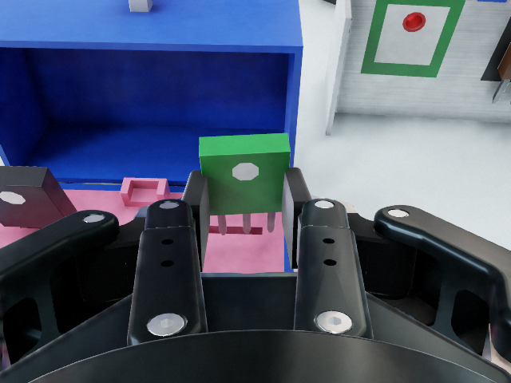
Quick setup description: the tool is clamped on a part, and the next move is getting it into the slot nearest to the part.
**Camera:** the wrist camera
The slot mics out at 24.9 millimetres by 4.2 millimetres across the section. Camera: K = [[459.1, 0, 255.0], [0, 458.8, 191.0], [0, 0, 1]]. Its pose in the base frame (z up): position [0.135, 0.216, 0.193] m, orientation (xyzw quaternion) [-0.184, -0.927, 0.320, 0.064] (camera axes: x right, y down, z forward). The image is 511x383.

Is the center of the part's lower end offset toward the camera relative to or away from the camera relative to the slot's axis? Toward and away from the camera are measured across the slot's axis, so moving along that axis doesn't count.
Toward
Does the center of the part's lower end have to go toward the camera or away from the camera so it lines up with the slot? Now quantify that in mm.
6.9 mm away
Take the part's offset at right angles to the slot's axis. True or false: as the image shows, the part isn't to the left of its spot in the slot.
True
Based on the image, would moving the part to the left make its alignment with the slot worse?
No
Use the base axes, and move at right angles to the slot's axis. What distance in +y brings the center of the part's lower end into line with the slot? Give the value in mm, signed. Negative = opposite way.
-8.3
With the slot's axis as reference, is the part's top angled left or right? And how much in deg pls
0°
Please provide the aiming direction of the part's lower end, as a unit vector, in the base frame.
[0.00, 0.01, -1.00]
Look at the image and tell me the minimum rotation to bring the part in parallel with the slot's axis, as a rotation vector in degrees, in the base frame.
[0, 0, 0]
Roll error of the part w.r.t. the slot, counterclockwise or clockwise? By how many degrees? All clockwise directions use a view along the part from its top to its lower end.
6° counterclockwise
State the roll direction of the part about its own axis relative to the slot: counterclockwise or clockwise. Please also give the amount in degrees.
6° counterclockwise
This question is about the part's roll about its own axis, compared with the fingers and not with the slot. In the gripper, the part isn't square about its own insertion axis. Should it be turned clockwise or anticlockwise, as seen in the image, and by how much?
clockwise, 3°
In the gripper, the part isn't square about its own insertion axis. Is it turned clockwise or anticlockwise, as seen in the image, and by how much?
anticlockwise, 3°
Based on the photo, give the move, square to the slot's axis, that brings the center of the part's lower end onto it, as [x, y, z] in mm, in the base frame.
[2.7, -8.3, 0.0]
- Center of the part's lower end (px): [247, 233]
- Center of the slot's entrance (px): [234, 230]
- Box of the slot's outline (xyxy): [206, 225, 262, 234]
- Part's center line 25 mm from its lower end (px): [245, 197]
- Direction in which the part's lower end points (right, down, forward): [0.00, 0.62, 0.78]
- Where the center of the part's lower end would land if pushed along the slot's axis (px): [247, 242]
